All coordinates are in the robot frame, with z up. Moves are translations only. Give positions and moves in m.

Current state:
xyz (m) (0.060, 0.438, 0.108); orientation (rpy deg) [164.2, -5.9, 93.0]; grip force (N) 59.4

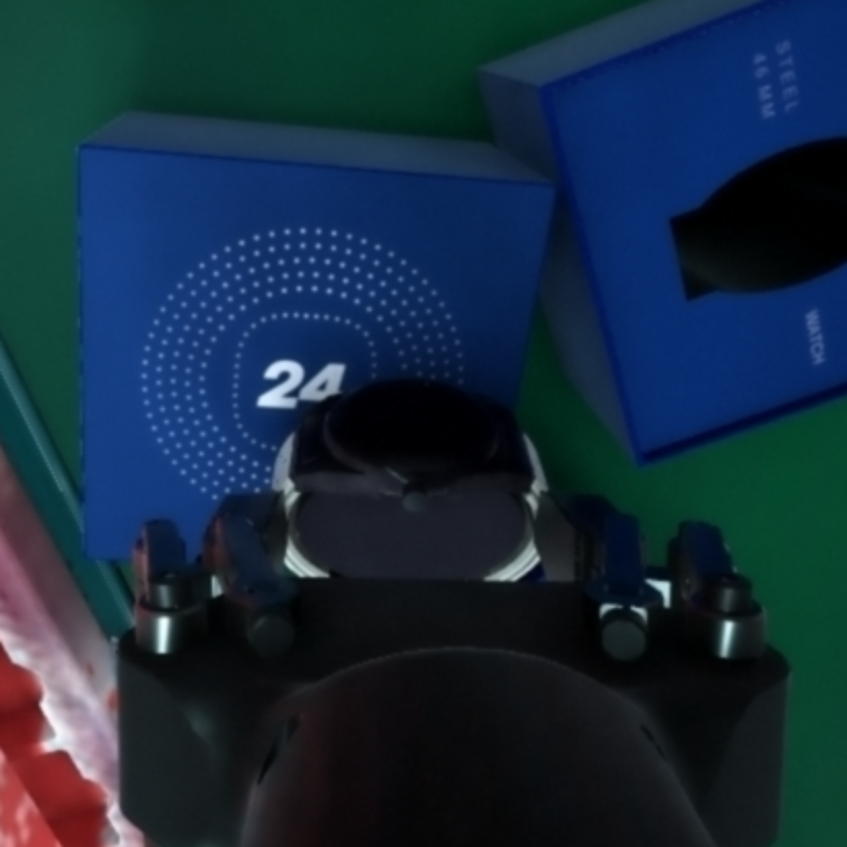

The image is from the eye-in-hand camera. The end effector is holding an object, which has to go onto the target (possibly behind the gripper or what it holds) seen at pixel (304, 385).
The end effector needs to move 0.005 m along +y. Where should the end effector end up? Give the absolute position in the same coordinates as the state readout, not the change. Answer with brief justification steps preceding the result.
Now at (0.060, 0.438, 0.108)
Move by (0.000, 0.005, 0.000)
x: 0.060 + 0.000 = 0.060
y: 0.438 + 0.005 = 0.443
z: 0.108 + 0.000 = 0.108
Final answer: (0.060, 0.443, 0.108)
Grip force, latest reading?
59.4 N
